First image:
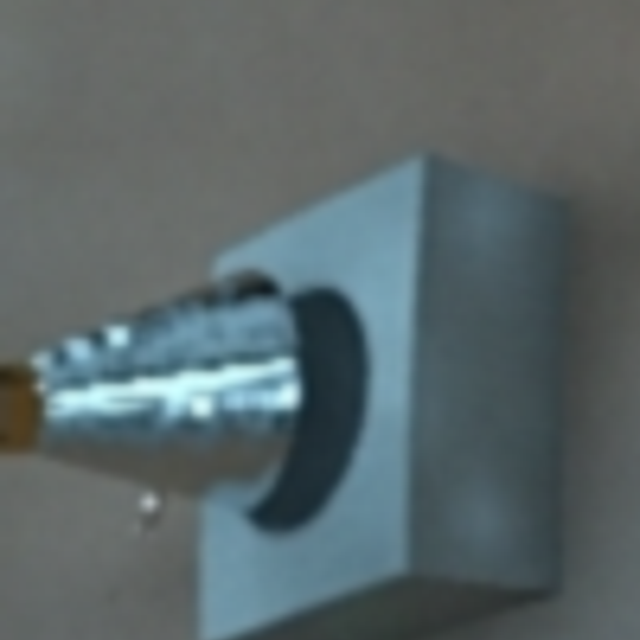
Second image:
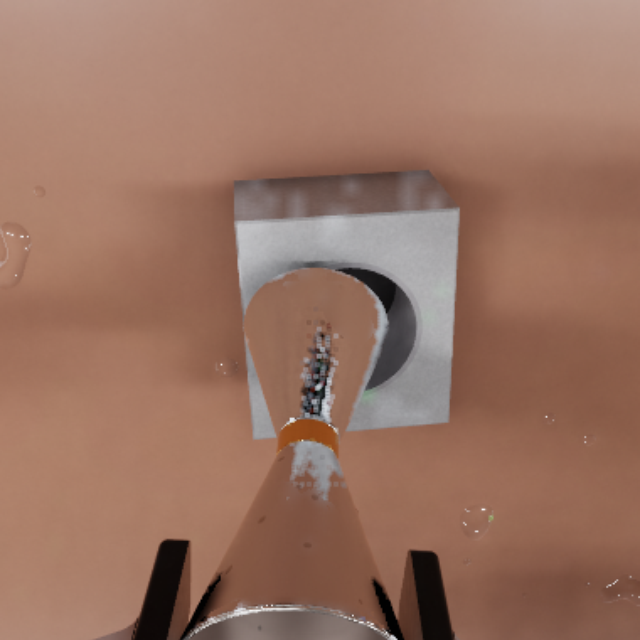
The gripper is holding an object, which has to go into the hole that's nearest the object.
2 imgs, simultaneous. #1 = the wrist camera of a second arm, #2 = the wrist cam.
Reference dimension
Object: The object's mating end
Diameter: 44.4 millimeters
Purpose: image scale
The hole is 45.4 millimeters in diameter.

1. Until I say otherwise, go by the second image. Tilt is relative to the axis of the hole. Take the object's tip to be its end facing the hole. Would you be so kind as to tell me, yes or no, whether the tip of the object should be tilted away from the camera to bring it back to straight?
Yes
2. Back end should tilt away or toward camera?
toward
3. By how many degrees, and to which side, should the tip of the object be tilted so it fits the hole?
10° to the left
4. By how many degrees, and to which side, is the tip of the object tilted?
10° to the right
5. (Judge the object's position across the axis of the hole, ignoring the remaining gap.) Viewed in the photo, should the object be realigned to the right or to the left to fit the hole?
Right
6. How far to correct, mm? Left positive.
-9.0 mm
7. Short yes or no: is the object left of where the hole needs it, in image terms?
Yes
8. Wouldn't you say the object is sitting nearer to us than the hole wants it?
Yes
